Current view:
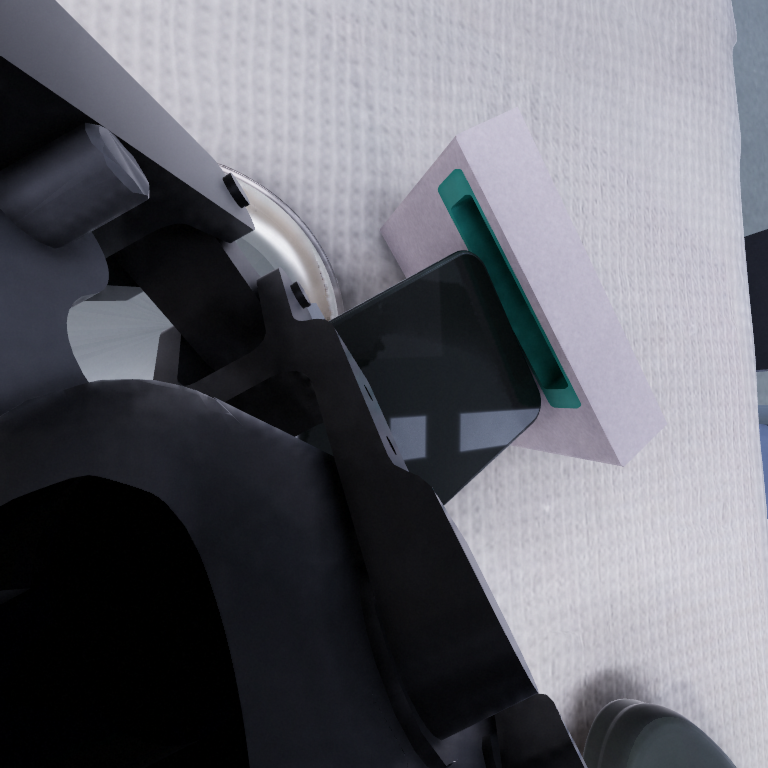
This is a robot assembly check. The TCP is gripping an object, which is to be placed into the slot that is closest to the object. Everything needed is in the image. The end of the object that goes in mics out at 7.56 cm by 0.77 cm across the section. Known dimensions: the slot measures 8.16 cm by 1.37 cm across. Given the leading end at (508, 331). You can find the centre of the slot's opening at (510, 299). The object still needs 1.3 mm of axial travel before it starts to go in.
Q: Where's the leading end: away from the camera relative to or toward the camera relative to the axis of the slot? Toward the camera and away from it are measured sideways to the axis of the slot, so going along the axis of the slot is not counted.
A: Away

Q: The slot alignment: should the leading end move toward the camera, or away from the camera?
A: Toward

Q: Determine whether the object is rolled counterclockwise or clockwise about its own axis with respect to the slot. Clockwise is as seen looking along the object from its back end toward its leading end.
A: Clockwise

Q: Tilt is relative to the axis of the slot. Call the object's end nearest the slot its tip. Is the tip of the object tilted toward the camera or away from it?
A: away

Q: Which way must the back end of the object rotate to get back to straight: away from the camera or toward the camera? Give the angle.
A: Away from the camera, 6°

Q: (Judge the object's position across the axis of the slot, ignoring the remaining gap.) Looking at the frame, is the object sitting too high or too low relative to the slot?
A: Too low

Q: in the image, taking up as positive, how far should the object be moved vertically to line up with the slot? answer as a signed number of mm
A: +10 mm

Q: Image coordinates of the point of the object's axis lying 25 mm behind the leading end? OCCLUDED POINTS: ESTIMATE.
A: (467, 361)

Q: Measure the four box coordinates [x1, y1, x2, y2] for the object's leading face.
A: [469, 253, 545, 399]

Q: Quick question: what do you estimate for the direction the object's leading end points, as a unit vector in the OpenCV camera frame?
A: [0.76, -0.51, 0.40]

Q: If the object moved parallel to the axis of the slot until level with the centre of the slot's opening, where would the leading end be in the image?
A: (510, 329)

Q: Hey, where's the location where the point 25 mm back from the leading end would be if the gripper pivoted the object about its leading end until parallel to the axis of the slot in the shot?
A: (463, 363)

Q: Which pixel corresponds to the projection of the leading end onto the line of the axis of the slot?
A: (507, 300)
